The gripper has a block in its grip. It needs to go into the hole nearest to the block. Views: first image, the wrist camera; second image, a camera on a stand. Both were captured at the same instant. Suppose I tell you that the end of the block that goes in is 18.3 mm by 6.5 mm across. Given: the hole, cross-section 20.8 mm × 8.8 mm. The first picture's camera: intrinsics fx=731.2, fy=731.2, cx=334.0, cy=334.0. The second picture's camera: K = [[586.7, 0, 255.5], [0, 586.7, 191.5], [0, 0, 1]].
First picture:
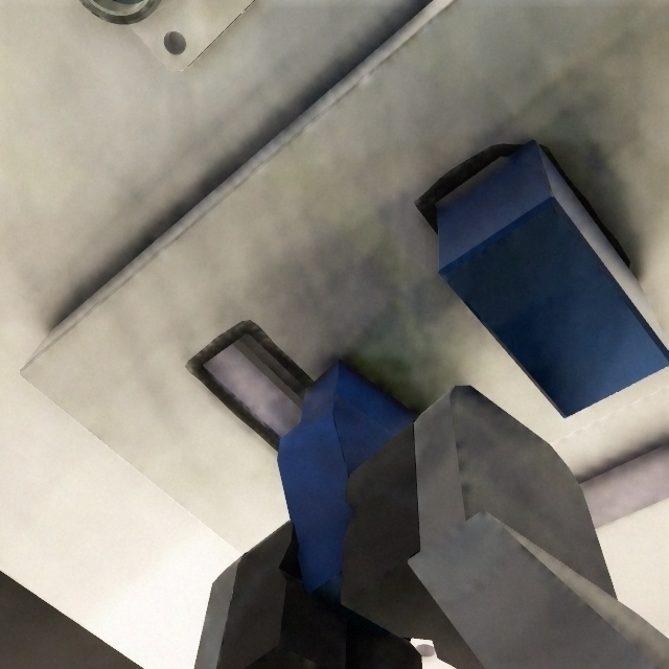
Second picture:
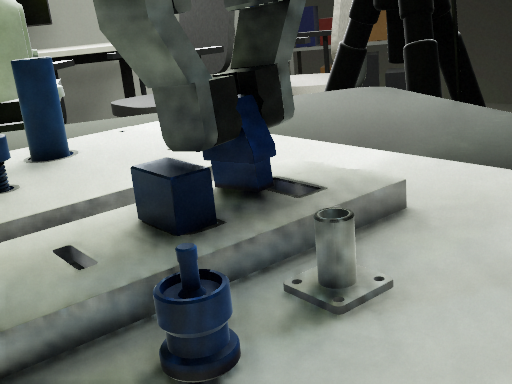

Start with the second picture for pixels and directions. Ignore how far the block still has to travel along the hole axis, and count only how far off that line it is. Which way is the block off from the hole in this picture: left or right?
left

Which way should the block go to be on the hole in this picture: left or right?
right

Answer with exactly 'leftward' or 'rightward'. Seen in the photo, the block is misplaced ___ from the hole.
leftward

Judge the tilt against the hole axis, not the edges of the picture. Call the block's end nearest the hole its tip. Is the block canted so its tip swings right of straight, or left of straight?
Right
